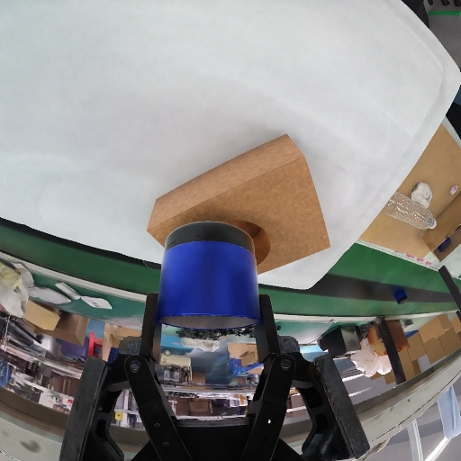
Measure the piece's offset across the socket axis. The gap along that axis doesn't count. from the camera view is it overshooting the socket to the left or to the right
to the left
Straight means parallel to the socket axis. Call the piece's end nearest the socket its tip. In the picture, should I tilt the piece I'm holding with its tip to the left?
Yes
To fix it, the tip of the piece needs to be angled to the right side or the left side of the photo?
It needs to be angled to the left side.
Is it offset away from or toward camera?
Toward
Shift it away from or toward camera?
Away
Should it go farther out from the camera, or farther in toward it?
Farther out from the camera, 24.2 mm.
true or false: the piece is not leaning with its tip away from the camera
true
